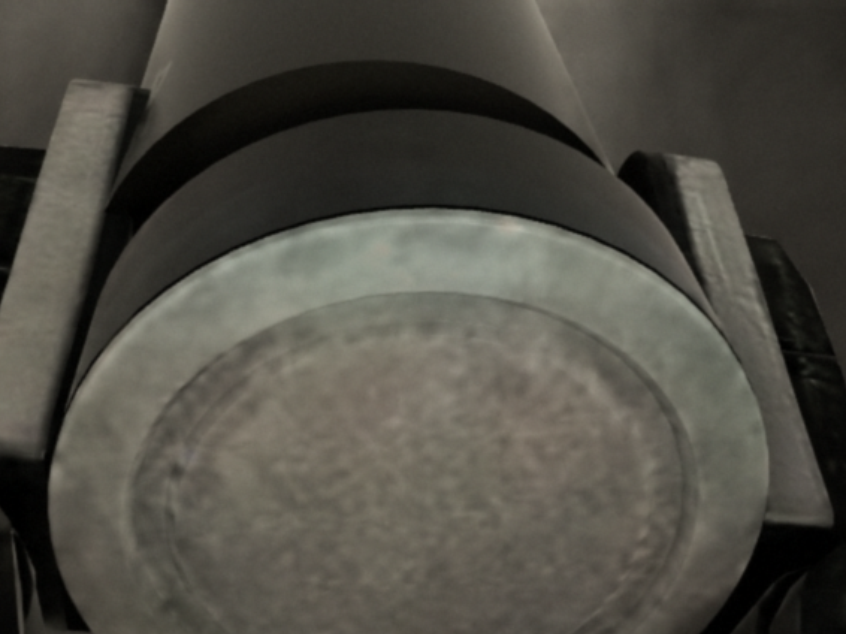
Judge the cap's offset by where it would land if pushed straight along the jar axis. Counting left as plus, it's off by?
-1.7 mm

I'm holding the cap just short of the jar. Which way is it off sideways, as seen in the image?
Right.

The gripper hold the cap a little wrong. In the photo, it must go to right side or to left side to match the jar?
Left side

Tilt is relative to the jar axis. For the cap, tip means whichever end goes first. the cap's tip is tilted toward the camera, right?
no

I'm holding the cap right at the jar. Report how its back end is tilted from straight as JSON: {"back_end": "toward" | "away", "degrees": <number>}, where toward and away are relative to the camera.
{"back_end": "toward", "degrees": 2}
